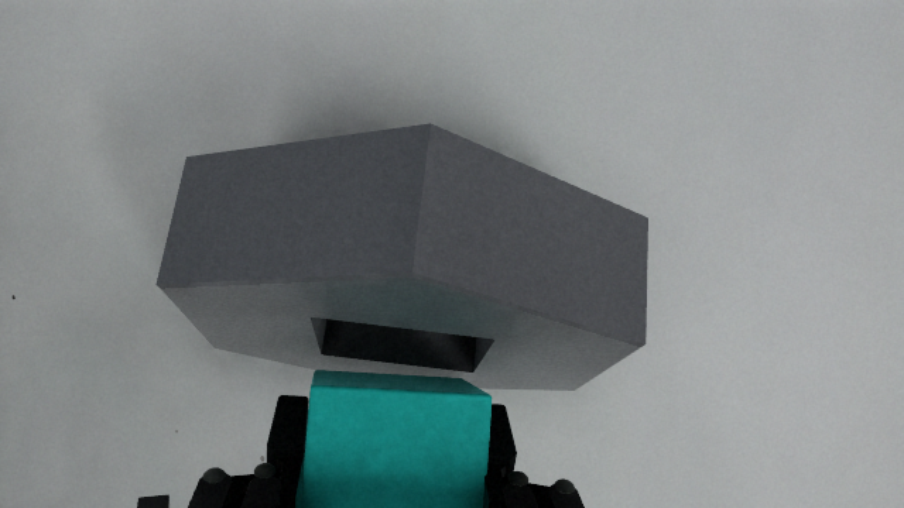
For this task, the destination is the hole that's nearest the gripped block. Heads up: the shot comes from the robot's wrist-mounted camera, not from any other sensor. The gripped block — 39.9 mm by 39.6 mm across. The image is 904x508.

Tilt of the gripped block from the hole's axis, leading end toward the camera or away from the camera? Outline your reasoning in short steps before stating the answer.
If it were straight, the gripped block would be seen about 80° from end-on
It's seen about 95° from end-on
Its back end leans 95 - 80 = 15° away from the camera, so its leading end points toward the camera
Final answer: toward
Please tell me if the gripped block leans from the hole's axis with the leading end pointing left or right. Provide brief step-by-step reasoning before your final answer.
Leading end at [395, 381]
20 mm back along its center line: [389, 464]
If it were straight, that would be at [385, 465]
The difference has a component of 4.3 px right
At about 4.23 px/mm, that's 4.3 / 4.23 = 1.0 mm
Its back end leans asin(1.0 / 20) = 3° that way, so its leading end points left
Final answer: left
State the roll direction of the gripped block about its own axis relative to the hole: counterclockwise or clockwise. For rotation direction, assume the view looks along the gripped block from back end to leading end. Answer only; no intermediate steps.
clockwise
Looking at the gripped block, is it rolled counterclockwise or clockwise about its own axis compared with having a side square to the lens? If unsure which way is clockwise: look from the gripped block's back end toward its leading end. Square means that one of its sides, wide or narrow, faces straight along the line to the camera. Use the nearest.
clockwise
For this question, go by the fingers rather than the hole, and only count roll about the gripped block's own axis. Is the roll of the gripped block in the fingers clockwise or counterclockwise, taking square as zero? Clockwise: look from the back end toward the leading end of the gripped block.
clockwise
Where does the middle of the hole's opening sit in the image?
[400, 347]
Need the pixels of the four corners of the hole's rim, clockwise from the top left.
[309, 316], [495, 339], [473, 372], [321, 354]
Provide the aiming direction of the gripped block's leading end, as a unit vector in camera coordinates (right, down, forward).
[0.07, -0.99, 0.07]
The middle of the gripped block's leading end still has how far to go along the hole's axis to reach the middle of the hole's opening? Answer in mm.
8.2 mm
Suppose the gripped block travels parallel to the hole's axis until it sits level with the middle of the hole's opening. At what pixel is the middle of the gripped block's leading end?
[400, 347]
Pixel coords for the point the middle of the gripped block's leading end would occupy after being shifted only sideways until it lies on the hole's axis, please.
[396, 381]
